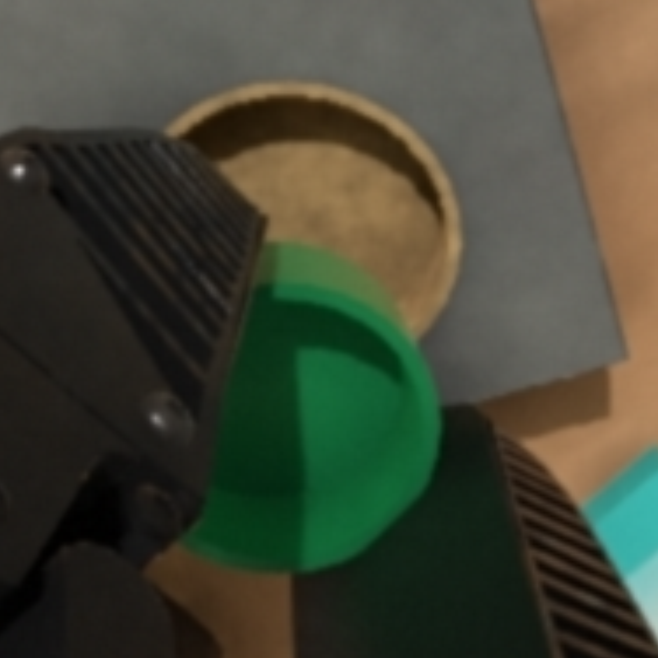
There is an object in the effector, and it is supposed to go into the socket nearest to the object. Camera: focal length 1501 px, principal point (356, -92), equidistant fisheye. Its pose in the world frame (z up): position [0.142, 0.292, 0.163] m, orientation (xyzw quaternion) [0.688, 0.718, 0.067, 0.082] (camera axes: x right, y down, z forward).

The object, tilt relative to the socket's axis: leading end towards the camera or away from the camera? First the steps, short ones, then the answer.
Leading end at (269, 376)
10 mm back along its center line: (275, 413)
If it were straight, that would be at (261, 426)
The difference has a component of 14.1 px towards the camera
At about 8.61 px/mm, that's 14.1 / 8.61 = 1.6 mm
Its tail end leans asin(1.6 / 10) = 9° that way, so its leading end points away from the camera
Answer: away

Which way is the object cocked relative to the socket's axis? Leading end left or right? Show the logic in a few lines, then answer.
Leading end at (269, 376)
10 mm back along its center line: (275, 413)
If it were straight, that would be at (261, 426)
The difference has a component of 11.7 px right
At about 10.36 px/mm, that's 11.7 / 10.36 = 1.1 mm
Its tail end leans asin(1.1 / 10) = 6° that way, so its leading end points left
Answer: left

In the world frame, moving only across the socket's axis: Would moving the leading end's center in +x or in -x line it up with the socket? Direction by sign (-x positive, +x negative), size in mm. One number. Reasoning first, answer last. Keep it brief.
Move right ≈ 0.0 mm, along [0.12, 0.99, 0.00]
Move away from the camera ≈ -12.2 mm, along [0.99, -0.12, 0.00]
x: 0.0 × 0.12 + -12.2 × 0.99 = -12.1 mm
Answer: 12.1

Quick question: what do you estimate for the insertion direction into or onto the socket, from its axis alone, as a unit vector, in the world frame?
[0.00, 0.00, -1.00]

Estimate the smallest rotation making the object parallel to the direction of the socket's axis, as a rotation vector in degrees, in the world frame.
[8, 9, 0]

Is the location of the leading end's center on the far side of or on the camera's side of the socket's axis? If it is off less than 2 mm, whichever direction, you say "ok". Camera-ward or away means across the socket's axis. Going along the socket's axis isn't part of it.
far side

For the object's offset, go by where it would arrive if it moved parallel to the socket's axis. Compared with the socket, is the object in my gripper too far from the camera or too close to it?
It's too far from the camera.
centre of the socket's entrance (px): (291, 241)
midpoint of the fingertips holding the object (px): (282, 372)
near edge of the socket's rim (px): (314, 96)
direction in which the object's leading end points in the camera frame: [-0.11, -0.07, 0.99]
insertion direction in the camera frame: [0.03, -0.21, 0.98]
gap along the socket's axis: 7.5 mm
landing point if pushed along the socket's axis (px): (275, 341)
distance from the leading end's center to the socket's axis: 12.2 mm
